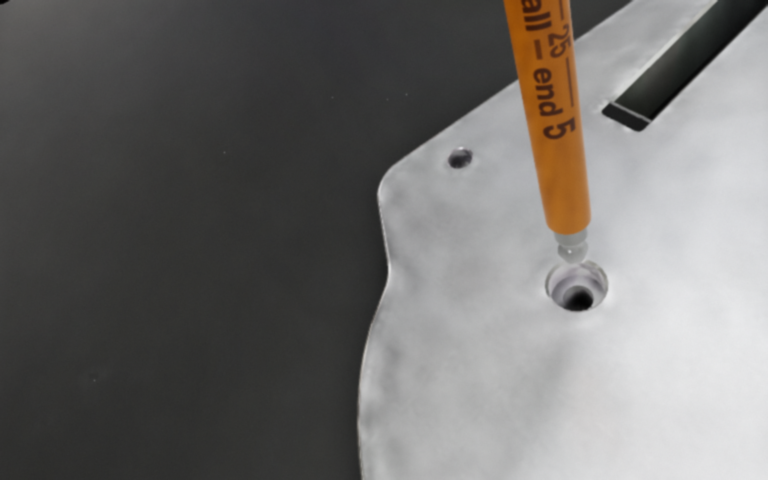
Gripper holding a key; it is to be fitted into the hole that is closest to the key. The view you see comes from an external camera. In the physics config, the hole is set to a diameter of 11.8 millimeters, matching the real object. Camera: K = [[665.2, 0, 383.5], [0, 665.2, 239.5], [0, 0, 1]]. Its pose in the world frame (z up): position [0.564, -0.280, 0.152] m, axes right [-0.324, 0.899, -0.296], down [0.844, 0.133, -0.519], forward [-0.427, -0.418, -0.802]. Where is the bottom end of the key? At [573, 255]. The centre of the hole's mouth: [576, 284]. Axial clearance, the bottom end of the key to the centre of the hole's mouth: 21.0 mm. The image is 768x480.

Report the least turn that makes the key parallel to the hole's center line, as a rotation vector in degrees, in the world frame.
[-2, 5, 0]
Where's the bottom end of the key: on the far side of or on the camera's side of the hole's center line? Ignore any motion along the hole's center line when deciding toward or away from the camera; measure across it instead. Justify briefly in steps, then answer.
Lower end at [573, 255], hole at [576, 284]
Gap along the axis ≈ 21.0 mm
Pushed straight in, it lands at [580, 305]
Its miss has a component of 21.2 px towards the camera
Scale that way ≈ 4.24 px/mm
Offset = 21.2 / 4.24 = 5.0 mm
So: Camera's side
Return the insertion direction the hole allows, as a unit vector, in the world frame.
[0.00, 0.00, -1.00]
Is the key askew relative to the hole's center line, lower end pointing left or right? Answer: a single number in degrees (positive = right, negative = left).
+1
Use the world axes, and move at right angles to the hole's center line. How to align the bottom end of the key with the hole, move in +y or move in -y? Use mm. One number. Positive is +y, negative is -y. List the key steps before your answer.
Move right ≈ -0.3 mm, along [-0.30, 0.95, 0.00]
Move away from the camera ≈ 5.0 mm, along [-0.95, -0.30, 0.00]
y: -0.3 × 0.95 + 5.0 × -0.3 = -1.8 mm
So: -1.8
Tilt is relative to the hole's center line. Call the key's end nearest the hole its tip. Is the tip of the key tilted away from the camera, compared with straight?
No
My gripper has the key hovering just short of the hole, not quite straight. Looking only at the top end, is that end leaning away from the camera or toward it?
Away from the camera.
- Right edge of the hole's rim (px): [605, 281]
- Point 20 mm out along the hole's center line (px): [569, 235]
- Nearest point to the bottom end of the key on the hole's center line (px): [569, 232]
